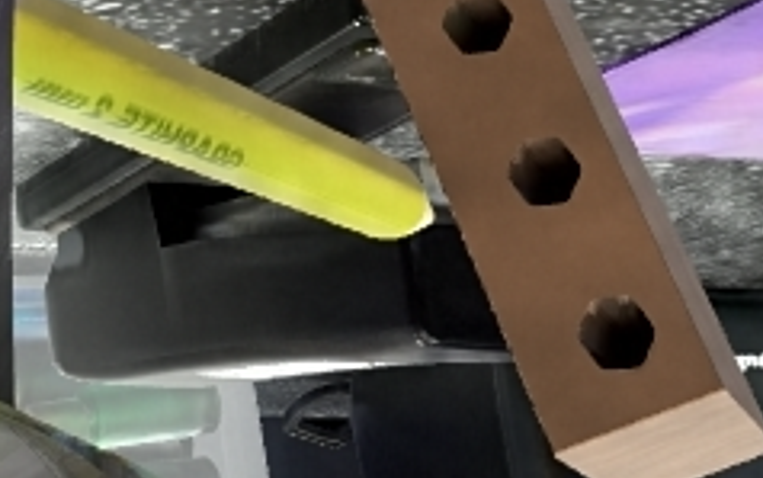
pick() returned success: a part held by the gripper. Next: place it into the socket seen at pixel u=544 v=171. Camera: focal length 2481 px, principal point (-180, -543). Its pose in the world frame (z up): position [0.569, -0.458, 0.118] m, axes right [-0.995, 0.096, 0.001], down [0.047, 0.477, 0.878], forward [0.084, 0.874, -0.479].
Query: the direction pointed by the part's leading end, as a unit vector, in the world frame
[-0.36, 0.93, -0.08]
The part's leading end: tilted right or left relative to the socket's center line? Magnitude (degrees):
2° right
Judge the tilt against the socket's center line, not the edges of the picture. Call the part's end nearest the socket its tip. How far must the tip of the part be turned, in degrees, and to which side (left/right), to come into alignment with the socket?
2 degrees, left
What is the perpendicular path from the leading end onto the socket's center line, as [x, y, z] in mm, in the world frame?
[-5.8, -2.0, -11.0]
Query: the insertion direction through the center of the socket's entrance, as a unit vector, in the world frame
[-0.33, 0.95, 0.00]
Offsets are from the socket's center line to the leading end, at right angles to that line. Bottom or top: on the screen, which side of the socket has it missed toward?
bottom
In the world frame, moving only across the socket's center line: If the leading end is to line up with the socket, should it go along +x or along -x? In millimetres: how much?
5.8 mm -x
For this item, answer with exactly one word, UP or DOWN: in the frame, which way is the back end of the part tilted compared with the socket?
DOWN
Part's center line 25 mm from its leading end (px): (364, 189)
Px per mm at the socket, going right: 9.2
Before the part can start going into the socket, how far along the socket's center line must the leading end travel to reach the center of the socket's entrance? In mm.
Can't tell exactly when looking along the axis: roughly 31 to 61 mm. A look from the side would settle it.
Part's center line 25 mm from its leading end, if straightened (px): (372, 165)
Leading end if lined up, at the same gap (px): (481, 100)
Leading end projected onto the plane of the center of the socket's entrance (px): (501, 278)
